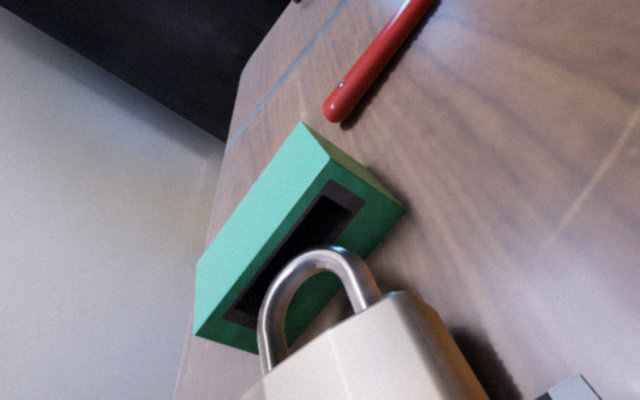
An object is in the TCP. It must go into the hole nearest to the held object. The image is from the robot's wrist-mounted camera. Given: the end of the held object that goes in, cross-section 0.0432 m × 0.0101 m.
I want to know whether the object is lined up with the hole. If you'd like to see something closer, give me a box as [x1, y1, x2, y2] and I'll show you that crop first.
[150, 80, 470, 400]
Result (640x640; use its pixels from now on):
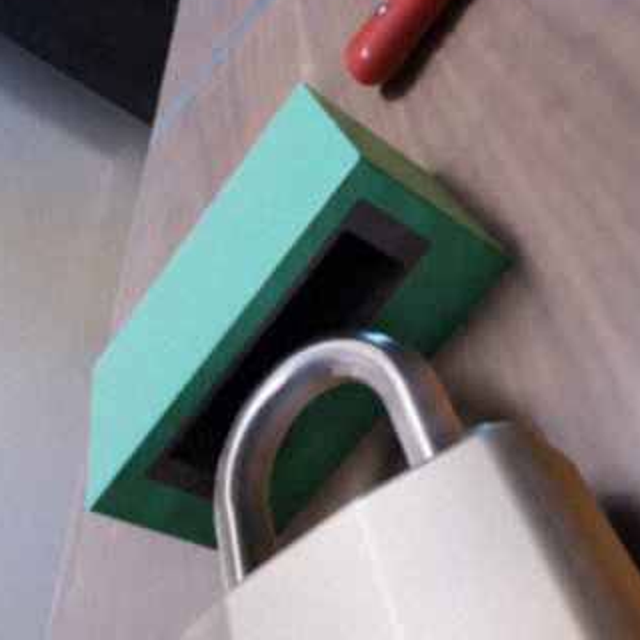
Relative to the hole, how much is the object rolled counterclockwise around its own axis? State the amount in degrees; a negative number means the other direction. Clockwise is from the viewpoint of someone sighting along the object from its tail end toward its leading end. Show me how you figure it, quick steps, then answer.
Across its leading end, its midline runs from (258, 386) to (331, 328)
Matched to the hole, that would run from (264, 389) to (325, 325)
So it's rolled about 9° clockwise
=> -9
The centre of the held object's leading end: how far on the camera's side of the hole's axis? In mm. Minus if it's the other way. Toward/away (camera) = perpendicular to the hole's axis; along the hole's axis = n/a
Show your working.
Leading end at (294, 357), hole at (284, 363)
Gap along the axis ≈ 2.2 mm
Pushed straight in, it lands at (291, 349)
Its miss has a component of 10.7 px toward the camera
Scale that way ≈ 5.41 px/mm
Offset = 10.7 / 5.41 = 2.0 mm
=> 2.0
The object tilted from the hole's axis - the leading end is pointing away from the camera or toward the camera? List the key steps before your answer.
If it were straight, the object would be seen about 38° from end-on
It's seen about 49° from end-on
Its tail end leans 49 - 38 = 11° away from the camera, so its leading end points toward the camera
=> Toward
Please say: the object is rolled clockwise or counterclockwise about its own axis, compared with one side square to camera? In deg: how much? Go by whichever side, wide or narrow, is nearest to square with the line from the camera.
30 degrees counterclockwise
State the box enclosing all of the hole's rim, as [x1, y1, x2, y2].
[167, 228, 405, 480]
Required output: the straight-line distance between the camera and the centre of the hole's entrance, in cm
11.1 cm
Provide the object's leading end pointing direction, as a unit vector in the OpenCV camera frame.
[-0.26, -0.61, 0.75]
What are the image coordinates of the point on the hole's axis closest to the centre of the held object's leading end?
(286, 372)
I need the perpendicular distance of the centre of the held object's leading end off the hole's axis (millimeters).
2.6
